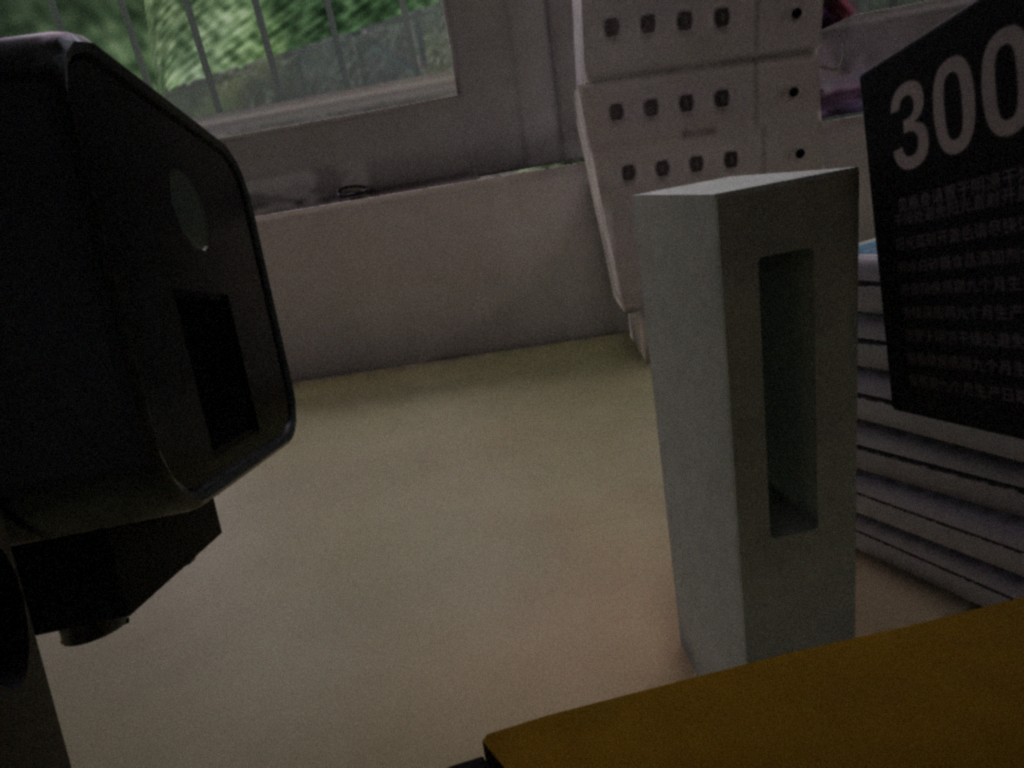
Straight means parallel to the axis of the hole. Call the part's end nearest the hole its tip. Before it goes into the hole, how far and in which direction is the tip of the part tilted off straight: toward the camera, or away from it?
5.8° away from the camera
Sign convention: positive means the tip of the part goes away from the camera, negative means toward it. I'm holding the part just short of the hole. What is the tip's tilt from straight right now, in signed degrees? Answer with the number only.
5.8
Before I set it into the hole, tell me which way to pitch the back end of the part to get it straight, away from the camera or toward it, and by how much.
Away from the camera by 5.8°
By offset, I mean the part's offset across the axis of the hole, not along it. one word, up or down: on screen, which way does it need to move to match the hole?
down
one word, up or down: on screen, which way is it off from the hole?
up
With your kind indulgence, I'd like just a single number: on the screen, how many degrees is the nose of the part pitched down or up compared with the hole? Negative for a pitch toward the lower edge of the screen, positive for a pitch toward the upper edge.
-9.6°
